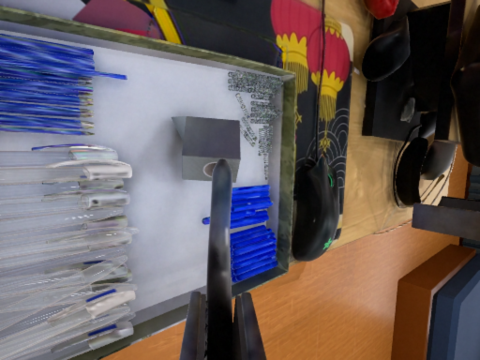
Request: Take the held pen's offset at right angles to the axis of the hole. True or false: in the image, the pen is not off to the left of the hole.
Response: True
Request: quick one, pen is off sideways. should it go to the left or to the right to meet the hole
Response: to the left
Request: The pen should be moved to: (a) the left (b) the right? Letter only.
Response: a
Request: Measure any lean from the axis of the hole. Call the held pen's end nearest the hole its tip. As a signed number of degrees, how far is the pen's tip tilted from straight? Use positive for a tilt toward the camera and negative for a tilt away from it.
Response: -6°
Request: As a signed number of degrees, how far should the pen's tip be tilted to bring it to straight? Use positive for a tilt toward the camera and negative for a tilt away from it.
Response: +6°
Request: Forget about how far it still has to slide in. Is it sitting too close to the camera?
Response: Yes
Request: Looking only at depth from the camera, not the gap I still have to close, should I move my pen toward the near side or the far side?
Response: Toward the far side.
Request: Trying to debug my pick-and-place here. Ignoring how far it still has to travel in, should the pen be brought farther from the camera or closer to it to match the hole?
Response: Farther
